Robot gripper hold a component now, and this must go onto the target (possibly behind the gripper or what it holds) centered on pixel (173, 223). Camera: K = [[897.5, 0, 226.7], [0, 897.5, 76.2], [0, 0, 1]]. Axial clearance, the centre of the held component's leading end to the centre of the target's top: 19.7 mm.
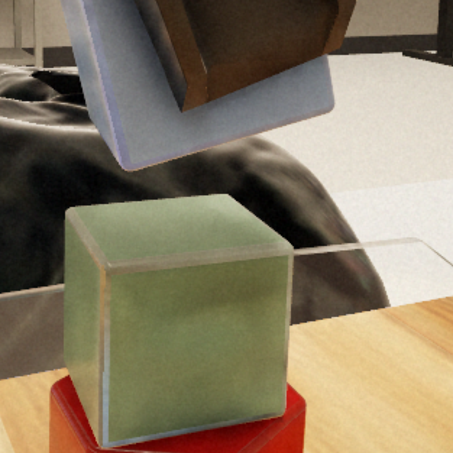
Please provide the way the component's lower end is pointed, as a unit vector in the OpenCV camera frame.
[0.21, 0.95, 0.23]
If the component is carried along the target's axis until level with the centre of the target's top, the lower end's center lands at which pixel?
(202, 252)
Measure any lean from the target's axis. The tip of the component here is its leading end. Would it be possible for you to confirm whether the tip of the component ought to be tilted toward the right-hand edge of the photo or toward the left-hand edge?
It ought to be tilted toward the left-hand edge.
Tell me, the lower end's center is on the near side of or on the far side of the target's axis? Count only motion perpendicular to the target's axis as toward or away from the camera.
near side
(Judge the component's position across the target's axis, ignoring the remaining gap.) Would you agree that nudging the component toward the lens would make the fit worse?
Yes
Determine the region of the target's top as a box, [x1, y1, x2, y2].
[64, 191, 296, 265]
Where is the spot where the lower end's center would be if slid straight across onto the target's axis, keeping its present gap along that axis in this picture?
(175, 101)
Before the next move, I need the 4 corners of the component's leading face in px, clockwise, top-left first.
(90, 124), (267, 74), (340, 112), (123, 176)
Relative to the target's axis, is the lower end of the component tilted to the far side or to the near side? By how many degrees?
4 degrees to the far side
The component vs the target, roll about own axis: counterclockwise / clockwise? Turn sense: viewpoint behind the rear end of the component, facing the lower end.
clockwise
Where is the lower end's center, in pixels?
(205, 118)
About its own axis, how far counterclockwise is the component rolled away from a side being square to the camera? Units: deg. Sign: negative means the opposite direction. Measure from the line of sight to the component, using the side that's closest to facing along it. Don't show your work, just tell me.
12
